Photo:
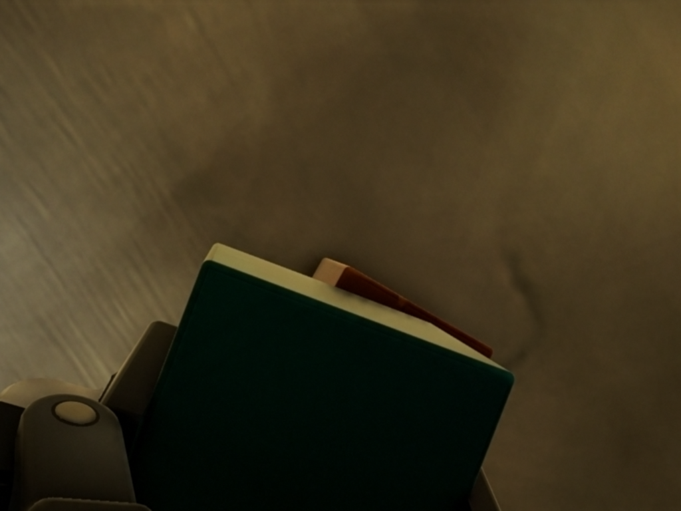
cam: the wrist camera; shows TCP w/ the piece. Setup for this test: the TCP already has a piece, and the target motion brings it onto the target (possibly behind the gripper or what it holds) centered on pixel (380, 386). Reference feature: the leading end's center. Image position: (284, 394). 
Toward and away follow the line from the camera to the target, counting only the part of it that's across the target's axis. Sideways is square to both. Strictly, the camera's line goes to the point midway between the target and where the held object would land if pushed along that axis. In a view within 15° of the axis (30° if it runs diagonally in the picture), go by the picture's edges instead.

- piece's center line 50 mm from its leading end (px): (302, 479)
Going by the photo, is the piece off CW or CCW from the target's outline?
It's off 9° CCW.
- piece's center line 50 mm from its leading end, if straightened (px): (311, 475)
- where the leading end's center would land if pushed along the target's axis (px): (283, 392)
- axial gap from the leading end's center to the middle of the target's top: 2 mm
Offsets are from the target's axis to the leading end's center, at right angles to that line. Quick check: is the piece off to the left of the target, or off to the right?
It's off to the left.
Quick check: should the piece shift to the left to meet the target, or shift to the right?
It should shift to the right.
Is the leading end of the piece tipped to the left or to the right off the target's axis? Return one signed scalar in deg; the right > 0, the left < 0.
+2
